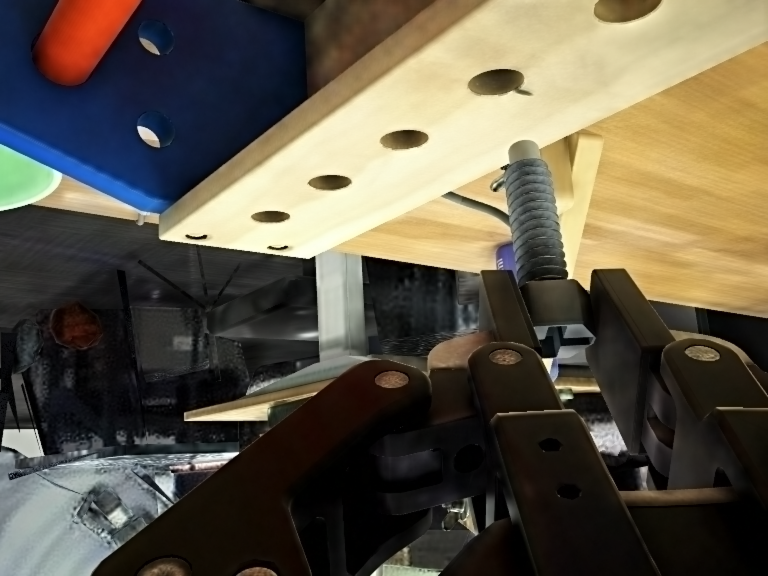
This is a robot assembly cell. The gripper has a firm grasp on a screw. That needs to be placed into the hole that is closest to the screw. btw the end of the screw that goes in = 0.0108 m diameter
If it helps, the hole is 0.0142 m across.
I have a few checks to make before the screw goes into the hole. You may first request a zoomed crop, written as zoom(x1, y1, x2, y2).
zoom(300, 10, 730, 440)
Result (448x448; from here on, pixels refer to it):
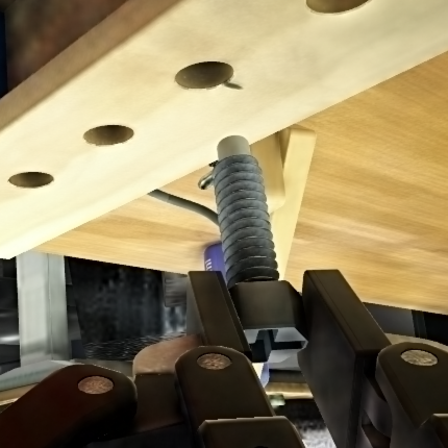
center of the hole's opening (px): (204, 76)
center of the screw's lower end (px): (232, 144)
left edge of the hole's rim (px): (175, 80)
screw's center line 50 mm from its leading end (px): (262, 340)
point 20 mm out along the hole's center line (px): (212, 152)
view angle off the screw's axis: 52°
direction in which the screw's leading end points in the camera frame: [-0.03, -0.87, 0.49]
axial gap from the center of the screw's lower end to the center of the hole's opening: 22 mm
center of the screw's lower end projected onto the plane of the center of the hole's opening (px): (223, 56)
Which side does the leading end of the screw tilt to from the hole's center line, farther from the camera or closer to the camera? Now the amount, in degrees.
farther, 16°
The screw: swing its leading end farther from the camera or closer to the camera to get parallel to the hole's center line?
closer
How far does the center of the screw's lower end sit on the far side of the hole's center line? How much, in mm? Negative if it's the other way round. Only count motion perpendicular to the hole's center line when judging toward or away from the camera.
-8
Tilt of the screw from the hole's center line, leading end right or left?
left
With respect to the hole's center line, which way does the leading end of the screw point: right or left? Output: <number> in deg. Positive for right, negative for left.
-2
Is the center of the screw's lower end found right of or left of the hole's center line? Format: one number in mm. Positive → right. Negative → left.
+5
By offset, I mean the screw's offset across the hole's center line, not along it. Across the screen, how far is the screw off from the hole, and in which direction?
5 mm to the right
